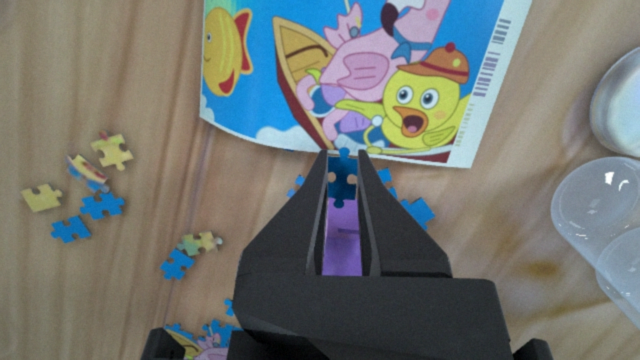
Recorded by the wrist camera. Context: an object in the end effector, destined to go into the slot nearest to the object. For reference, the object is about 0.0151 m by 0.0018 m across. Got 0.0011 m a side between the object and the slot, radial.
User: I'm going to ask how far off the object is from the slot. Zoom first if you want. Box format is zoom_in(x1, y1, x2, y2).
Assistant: zoom_in(270, 130, 400, 260)
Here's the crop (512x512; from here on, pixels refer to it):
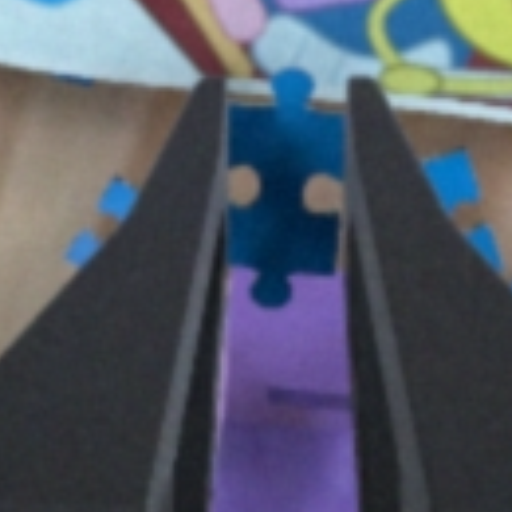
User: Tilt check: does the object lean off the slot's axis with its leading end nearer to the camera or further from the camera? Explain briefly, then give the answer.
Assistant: If it were straight, the object would be seen about 62° from end-on
It's seen about 70° from end-on
Its tail end leans 70 - 62 = 8° further from the camera, so its leading end points nearer to the camera
Answer: Nearer
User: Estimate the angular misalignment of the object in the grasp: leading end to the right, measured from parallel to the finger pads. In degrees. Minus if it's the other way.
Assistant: -6
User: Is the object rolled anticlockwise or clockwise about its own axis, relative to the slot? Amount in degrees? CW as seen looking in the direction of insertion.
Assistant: Clockwise, 3 degrees
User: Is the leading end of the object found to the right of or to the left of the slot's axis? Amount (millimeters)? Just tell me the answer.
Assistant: Left, 9.8 mm
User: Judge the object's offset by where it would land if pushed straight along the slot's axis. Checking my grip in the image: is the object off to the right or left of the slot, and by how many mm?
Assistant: Left, 9.8 mm
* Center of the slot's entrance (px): (335,402)
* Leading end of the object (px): (269,306)
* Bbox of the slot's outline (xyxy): [267, 386, 405, 418]
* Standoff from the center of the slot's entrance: 12.1 mm
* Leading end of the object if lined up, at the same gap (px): (348,318)
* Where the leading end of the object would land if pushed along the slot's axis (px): (258,390)
